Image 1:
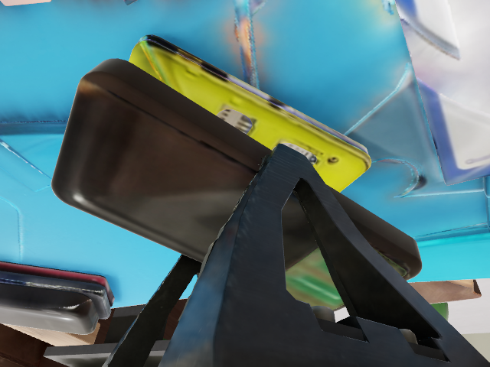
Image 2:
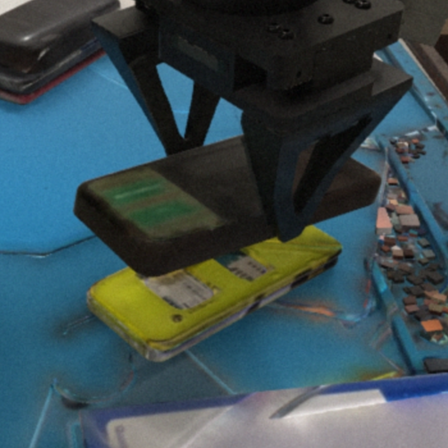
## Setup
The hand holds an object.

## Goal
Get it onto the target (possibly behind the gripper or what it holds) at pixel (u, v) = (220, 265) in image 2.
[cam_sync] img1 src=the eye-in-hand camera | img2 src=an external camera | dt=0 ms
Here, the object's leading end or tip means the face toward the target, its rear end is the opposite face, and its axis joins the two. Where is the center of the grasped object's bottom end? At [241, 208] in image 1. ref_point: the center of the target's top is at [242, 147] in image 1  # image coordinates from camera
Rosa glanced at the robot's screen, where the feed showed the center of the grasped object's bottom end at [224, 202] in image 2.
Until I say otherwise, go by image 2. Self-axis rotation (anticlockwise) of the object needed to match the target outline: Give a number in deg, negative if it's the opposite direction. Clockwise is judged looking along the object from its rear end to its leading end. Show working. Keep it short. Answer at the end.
Across its leading end, its midline runs from [180, 169] to [274, 239]
Matched to the target, that would run from [176, 170] to [278, 238]
So it's rolled about 4° clockwise
Final answer: 4
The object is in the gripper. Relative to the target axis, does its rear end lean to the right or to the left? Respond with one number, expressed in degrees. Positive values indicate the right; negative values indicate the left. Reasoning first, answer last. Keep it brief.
Leading end at [224, 202]
10 mm back along its center line: [228, 183]
If it were straight, that would be at [226, 183]
The difference has a component of 2.0 px to the right
At about 2.28 px/mm, that's 2.0 / 2.28 = 0.9 mm
Its rear end leans asin(0.9 / 10) = 5° that way, so its leading end points to the left
Final answer: 5
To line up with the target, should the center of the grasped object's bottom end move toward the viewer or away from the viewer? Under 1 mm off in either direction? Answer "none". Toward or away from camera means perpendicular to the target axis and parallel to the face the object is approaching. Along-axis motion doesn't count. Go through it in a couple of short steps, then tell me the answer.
Image 2: leading end at [224, 202], target at [220, 265]
Image 1: leading end at [241, 208], target at [242, 147]
Let g be the gap along the axis, d the offset away from image 2's camera, and s the offset to the right in image 2
s ≈ -0.3 mm
In image 2 it looks 27.9 mm out along the axis: 0.8 g + 0.6 d = 27.9
In image 1 it looks 2.6 mm across the axis (right is positive): -0.94 d - 0.35 s = 2.6
Solving: g = 36.9 mm, d = -2.7 mm
Final answer: away
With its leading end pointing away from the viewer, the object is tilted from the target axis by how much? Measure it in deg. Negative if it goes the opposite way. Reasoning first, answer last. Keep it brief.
If it were straight, the object would be seen about 57° from end-on
It's seen about 60° from end-on
Its rear end leans 60 - 57 = 3° away from the viewer, so its leading end points toward the viewer
Final answer: -3
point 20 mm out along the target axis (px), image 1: [239, 177]
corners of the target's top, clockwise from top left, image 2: [84, 286], [267, 197], [347, 245], [161, 350]
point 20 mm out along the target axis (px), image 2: [223, 230]
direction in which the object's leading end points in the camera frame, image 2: [-0.10, 0.85, 0.52]
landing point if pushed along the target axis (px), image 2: [219, 268]
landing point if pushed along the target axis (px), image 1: [248, 146]
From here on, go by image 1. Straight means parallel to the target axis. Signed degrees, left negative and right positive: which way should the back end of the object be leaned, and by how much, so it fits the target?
+4°
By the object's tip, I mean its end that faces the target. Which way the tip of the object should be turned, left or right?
It should be turned to the left.
